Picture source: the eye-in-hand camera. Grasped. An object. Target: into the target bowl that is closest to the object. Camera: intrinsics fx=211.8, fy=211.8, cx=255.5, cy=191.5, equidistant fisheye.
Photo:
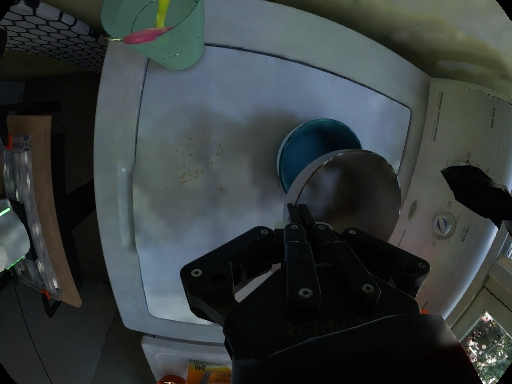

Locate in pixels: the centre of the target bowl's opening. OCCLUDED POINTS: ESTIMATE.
(325, 166)

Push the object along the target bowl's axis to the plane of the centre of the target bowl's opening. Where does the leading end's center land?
(314, 188)

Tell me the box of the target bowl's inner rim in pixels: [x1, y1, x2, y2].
[281, 120, 362, 209]

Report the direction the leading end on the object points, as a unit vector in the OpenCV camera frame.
[-0.12, -0.27, 0.96]

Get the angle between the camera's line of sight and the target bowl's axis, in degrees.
28

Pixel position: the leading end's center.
(325, 197)

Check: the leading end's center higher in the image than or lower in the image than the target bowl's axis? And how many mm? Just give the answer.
27.0 mm lower

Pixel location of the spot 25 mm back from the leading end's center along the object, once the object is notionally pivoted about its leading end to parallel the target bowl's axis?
(335, 206)

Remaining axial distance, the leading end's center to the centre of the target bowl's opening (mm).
Unclear from this far: probably 14 to 41 mm. A closer look would settle it.

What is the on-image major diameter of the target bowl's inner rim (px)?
90

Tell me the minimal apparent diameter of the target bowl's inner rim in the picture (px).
79

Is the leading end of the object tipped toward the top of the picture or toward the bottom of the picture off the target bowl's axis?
Down

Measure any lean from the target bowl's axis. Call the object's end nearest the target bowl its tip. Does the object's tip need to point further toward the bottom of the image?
No

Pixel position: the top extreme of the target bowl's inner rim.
(327, 120)
